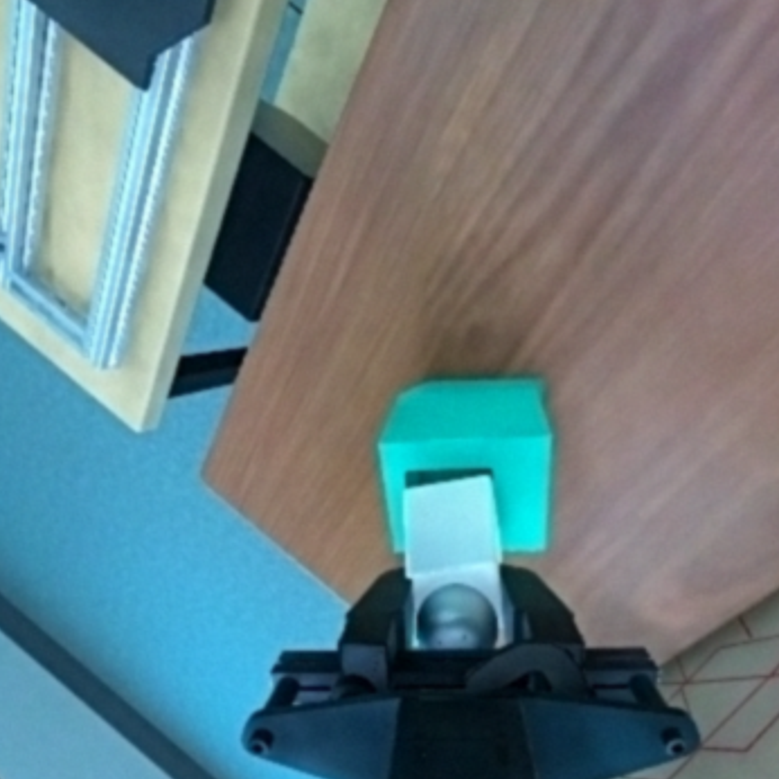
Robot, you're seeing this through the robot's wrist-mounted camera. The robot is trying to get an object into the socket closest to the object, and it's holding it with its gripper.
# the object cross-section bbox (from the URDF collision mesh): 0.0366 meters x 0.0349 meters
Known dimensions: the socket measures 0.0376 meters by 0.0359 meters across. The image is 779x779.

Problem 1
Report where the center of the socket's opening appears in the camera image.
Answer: (450, 505)
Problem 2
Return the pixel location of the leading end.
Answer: (453, 516)
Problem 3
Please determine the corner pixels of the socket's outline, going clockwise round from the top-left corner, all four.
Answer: (403, 470), (493, 467), (494, 538), (412, 539)
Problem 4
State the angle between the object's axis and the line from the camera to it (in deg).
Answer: 31.4°
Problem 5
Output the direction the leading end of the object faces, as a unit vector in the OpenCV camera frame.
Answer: [0.01, -0.49, 0.87]
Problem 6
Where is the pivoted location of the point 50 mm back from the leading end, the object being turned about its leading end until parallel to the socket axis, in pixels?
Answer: (446, 598)
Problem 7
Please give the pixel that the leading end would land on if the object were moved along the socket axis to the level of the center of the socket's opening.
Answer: (453, 508)
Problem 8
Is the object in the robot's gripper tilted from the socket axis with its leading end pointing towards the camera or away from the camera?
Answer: Away
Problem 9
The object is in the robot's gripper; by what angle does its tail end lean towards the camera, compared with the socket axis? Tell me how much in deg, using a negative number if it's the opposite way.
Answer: 2.4
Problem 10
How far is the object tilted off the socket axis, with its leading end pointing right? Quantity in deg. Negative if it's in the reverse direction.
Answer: -4.0
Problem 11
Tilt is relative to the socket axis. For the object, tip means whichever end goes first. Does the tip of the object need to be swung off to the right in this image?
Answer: Yes.
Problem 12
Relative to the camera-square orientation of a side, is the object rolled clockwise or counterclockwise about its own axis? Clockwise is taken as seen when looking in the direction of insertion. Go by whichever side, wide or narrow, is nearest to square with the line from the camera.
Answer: Counterclockwise
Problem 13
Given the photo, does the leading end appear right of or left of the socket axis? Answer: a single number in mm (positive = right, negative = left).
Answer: 1.5
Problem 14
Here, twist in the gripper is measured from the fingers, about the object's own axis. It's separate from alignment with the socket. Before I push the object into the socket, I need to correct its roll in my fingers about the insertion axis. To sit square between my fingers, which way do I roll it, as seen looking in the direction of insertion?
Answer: Clockwise
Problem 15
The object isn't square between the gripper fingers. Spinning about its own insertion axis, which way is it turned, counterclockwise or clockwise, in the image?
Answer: counterclockwise
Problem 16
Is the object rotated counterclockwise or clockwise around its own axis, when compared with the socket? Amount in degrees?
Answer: Counterclockwise, 6.7°
